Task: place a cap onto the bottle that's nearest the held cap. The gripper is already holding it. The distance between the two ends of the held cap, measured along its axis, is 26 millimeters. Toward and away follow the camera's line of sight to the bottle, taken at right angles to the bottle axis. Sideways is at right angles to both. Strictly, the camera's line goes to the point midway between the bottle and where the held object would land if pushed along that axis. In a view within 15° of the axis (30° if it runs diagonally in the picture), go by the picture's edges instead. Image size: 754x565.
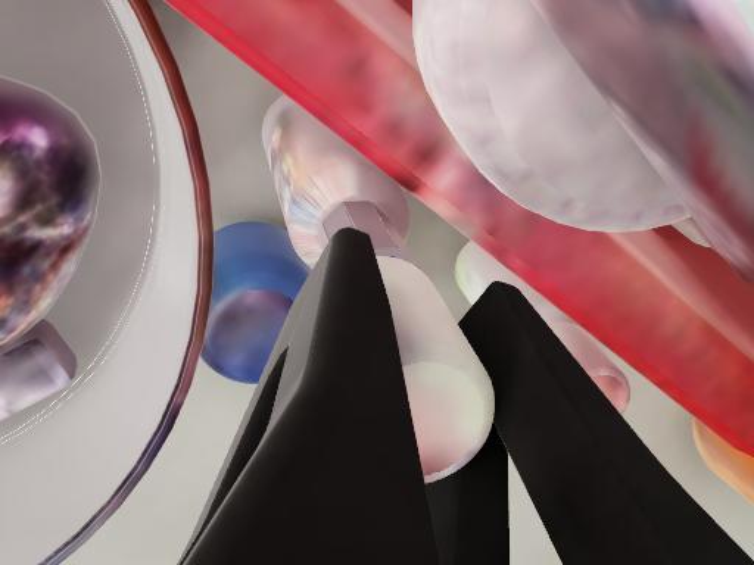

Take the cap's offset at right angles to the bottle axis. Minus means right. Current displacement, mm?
2.6 mm
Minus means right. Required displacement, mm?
-2.6 mm
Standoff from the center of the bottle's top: 19.7 mm
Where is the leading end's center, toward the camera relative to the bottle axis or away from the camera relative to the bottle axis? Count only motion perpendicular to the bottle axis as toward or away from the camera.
Toward
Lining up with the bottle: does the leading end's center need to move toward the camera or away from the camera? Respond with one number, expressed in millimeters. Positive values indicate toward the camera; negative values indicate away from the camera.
-6.3
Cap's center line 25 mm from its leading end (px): (416, 416)
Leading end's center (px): (373, 313)
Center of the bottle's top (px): (380, 284)
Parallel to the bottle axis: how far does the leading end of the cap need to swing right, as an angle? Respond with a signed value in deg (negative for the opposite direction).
0
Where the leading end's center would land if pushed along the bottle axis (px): (348, 257)
